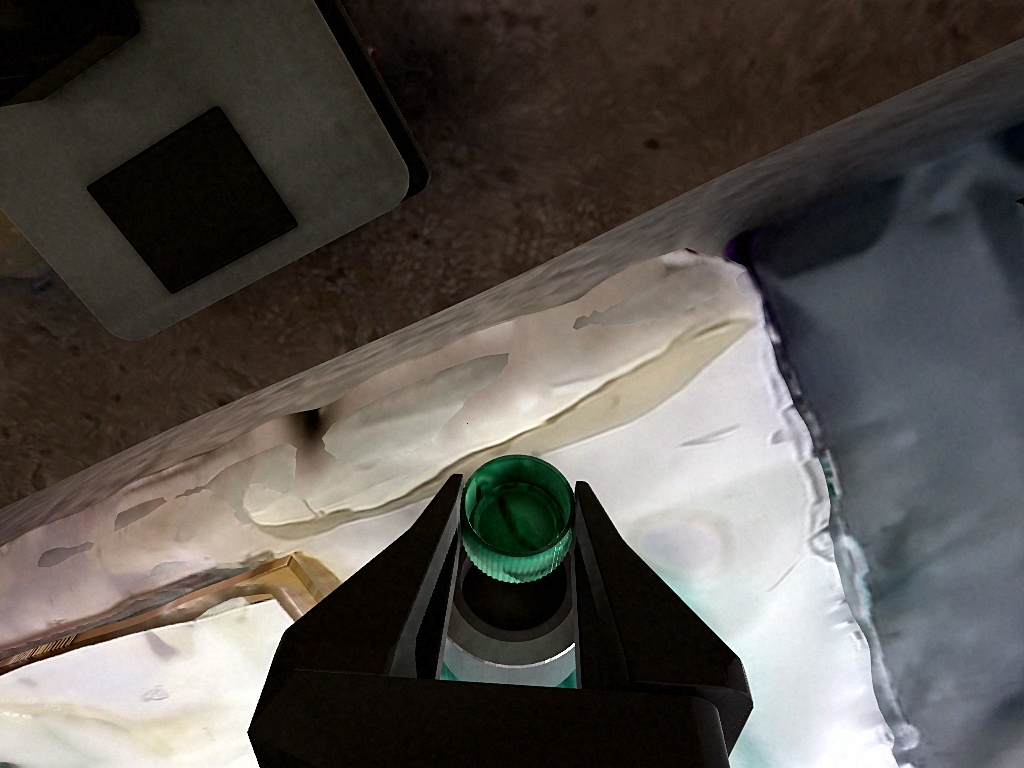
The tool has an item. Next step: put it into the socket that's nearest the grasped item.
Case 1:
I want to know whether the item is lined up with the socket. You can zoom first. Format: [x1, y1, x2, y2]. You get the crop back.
[390, 450, 650, 710]
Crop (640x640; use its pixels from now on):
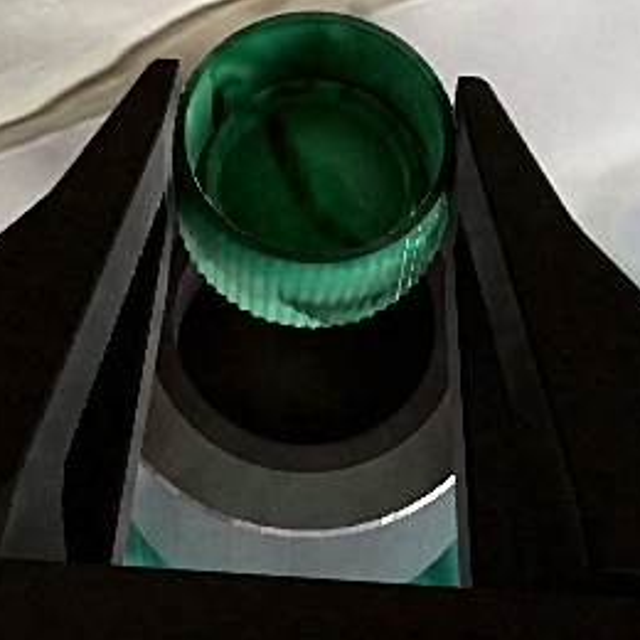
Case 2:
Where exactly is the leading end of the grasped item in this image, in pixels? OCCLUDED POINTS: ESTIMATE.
(311, 199)
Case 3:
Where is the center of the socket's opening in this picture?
(305, 314)
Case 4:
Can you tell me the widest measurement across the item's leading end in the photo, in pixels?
271 px
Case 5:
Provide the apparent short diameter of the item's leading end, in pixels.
249 px
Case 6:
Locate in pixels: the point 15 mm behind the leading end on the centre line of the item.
(314, 138)
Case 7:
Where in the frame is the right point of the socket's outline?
(436, 324)
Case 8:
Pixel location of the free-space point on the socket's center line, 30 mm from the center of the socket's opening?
(313, 189)
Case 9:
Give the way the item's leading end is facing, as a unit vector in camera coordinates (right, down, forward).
[-0.02, 0.62, 0.78]
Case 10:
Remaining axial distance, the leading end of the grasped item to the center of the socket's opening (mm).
22.9 mm
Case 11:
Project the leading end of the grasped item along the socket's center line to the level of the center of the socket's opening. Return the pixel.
(305, 293)
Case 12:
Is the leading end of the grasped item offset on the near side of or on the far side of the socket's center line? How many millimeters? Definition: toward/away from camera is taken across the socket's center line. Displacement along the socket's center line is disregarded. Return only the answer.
far side, 2.9 mm
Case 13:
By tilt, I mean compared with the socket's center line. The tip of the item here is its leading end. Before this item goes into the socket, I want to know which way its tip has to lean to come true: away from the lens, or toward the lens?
Toward the lens
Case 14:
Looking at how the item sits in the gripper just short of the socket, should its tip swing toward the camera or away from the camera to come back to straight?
Its tip should swing 5° toward the camera.
